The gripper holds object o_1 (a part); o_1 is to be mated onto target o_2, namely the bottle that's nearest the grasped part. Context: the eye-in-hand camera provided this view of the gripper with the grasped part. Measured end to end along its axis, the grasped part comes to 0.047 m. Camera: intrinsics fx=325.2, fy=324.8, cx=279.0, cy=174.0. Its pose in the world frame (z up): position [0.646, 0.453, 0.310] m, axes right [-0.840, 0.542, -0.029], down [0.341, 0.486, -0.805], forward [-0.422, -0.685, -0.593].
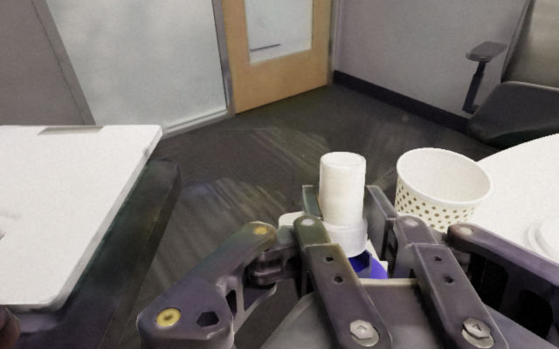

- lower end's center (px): x=338, y=241
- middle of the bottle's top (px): x=352, y=257
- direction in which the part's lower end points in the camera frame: [0.02, 0.92, 0.38]
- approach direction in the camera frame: [0.03, 0.80, 0.59]
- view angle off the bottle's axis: 40 degrees

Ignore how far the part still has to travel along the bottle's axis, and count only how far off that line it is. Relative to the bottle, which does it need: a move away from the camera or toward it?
away

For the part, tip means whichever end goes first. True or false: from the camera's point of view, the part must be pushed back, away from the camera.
True

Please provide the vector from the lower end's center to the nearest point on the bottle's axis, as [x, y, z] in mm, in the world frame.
[-9.0, 3.2, 0.0]

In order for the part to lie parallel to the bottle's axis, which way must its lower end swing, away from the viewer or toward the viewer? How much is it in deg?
away, 13 degrees

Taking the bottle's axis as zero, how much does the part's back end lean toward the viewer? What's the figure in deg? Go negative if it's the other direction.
-13

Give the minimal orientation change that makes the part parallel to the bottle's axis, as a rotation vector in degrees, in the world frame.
[-12, 8, 0]

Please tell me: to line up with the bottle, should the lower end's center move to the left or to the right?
right

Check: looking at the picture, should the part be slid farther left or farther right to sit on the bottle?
Farther right

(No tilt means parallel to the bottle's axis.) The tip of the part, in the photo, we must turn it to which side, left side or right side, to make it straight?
left

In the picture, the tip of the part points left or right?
right

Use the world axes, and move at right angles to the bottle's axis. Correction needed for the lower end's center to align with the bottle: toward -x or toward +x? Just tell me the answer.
-x
